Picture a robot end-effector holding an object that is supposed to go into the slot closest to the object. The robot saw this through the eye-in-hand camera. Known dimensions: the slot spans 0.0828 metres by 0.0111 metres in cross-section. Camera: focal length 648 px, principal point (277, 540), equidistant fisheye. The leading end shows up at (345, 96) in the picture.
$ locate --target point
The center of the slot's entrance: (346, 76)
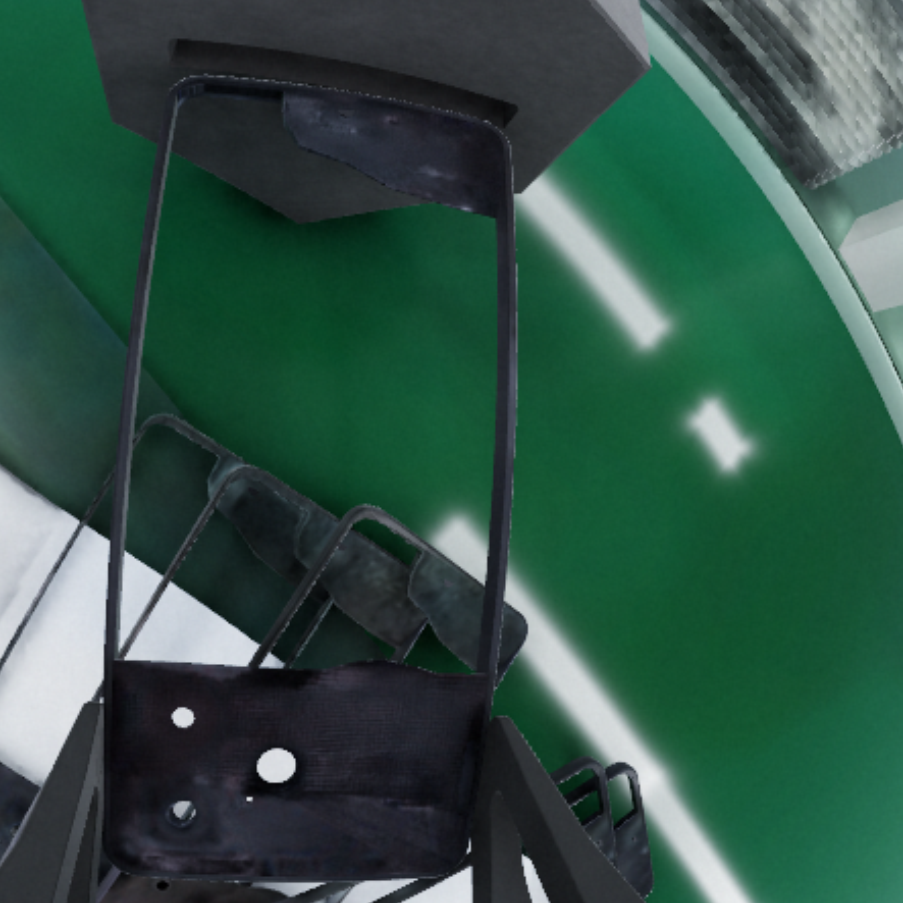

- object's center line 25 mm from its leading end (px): (340, 185)
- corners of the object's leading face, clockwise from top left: (185, 71), (498, 121), (488, 134), (185, 87)
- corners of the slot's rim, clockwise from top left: (167, 38), (521, 106), (503, 129), (169, 66)
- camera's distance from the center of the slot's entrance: 16.3 cm
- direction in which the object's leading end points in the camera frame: [0.08, -1.00, -0.02]
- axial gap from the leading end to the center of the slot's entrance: 7.8 mm
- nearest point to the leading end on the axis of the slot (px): (343, 100)
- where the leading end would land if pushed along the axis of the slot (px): (348, 72)
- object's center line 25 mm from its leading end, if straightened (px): (334, 185)
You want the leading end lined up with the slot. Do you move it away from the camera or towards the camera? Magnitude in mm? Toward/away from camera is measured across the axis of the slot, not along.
1.6 mm away
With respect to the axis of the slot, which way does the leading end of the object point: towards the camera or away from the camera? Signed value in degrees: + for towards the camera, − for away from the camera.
-1
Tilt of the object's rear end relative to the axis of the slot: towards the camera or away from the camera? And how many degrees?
1° towards
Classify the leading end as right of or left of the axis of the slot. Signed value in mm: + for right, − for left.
+0.3
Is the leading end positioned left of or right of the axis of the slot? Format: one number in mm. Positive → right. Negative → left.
+0.3
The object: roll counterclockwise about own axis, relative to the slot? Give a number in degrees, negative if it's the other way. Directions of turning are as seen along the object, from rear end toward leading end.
-1
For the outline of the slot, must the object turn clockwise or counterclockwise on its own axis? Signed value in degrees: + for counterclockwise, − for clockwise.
+1
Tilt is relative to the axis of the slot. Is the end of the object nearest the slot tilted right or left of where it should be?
left
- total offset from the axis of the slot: 1.6 mm
